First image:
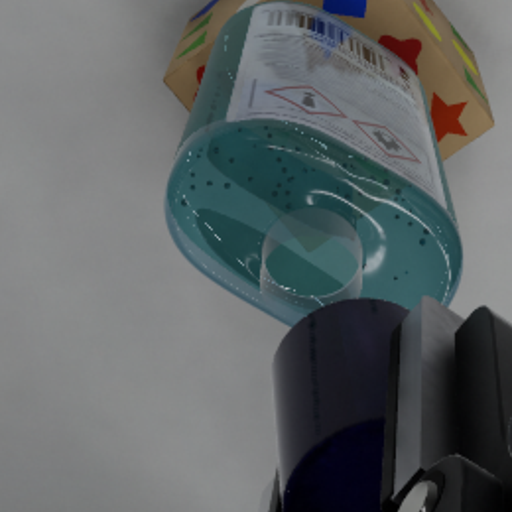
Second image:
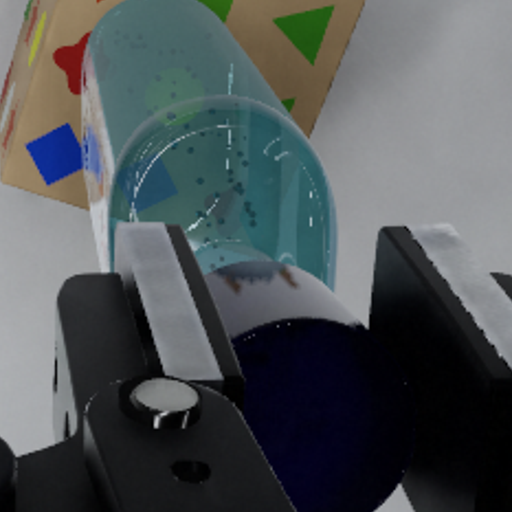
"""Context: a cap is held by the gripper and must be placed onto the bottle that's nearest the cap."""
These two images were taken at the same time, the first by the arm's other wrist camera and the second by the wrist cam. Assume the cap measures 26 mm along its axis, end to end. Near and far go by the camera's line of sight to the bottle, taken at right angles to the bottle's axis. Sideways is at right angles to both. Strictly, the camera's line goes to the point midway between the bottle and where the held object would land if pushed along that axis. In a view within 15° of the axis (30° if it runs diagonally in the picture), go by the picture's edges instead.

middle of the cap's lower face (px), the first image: (356, 369)
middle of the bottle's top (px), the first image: (310, 255)
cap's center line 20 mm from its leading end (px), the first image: (376, 468)
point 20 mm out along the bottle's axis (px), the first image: (308, 315)
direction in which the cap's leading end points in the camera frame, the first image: [-0.16, -0.42, 0.89]
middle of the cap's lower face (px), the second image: (253, 355)
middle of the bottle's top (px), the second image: (232, 299)
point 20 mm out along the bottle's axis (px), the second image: (255, 360)
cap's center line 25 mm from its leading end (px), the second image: (296, 428)
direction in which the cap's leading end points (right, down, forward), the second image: [0.03, -0.26, 0.96]
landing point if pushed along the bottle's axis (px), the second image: (216, 255)
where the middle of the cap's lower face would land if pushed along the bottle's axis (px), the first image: (352, 263)
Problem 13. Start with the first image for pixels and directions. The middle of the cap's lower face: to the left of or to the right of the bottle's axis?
right
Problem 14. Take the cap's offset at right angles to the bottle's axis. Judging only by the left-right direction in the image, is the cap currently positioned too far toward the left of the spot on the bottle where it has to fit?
No
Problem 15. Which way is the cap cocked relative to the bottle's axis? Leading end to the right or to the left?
left
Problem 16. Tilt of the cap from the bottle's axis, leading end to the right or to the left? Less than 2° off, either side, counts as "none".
left
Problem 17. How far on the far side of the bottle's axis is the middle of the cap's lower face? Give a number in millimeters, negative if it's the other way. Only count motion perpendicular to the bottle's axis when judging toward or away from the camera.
1.6
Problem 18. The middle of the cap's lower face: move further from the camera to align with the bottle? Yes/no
no
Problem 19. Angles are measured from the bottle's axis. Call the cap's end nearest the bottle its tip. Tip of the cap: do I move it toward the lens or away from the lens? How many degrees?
Away from the lens, 5°
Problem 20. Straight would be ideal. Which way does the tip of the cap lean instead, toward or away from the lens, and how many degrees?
Toward the lens, 5°
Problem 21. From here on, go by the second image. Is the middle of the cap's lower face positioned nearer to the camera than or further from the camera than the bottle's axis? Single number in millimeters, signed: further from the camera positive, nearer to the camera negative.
-6.6
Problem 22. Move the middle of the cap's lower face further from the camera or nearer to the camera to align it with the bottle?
further
